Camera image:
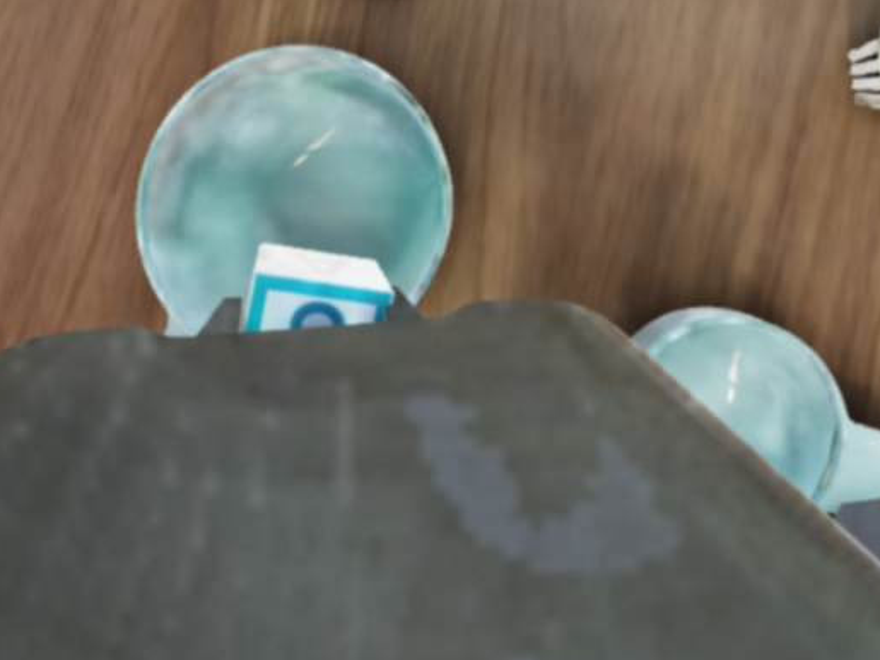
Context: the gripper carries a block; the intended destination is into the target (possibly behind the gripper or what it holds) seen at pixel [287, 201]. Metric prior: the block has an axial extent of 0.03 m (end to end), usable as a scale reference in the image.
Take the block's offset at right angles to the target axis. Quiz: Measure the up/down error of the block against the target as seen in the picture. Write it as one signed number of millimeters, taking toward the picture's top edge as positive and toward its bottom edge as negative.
-28.6 mm
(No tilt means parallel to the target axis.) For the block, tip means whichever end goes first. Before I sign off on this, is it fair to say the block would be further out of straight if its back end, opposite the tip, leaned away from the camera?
No
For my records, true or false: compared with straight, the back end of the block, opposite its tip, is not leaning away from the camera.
True
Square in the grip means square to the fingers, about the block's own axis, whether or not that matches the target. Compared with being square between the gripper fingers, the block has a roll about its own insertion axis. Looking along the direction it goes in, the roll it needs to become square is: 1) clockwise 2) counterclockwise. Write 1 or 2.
2
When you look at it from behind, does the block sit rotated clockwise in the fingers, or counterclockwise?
clockwise
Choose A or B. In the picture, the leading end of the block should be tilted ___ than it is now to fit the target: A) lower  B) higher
A
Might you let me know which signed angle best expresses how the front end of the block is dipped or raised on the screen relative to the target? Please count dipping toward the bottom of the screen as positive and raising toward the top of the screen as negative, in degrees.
-11.8°
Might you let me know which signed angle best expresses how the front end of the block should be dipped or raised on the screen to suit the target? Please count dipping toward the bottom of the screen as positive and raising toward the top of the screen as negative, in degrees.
+11.8°
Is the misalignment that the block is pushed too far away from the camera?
No
